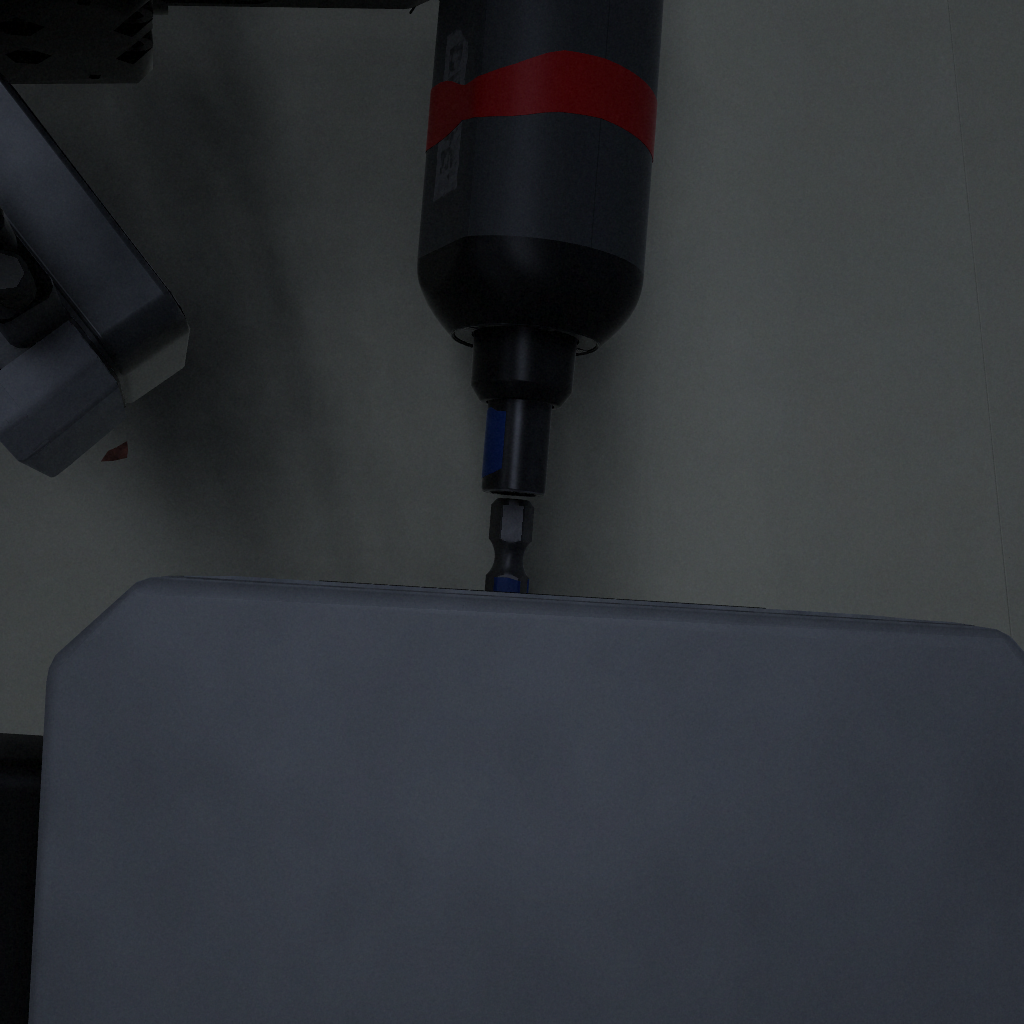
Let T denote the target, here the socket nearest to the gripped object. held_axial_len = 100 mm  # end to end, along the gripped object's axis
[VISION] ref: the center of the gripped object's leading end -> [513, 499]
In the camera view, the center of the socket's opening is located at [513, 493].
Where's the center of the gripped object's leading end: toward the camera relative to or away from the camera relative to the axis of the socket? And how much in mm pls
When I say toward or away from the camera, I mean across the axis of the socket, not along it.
Hard to tell from this view: somewhere between 2 mm away and 13 mm away. I'd look again from closer, or from another side.

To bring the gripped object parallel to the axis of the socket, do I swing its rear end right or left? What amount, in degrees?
0 degrees
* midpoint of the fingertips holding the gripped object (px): [496, 711]
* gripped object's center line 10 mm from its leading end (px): [508, 560]
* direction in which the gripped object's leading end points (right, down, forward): [0.08, -1.00, 0.03]
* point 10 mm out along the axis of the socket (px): [508, 555]
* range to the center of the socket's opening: 17.3 cm

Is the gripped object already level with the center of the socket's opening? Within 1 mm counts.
yes
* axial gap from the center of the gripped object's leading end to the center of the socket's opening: 1 mm
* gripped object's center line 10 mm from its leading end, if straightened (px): [508, 560]
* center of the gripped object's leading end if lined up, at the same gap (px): [512, 497]
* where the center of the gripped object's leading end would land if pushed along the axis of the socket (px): [513, 495]
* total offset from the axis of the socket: 5 mm
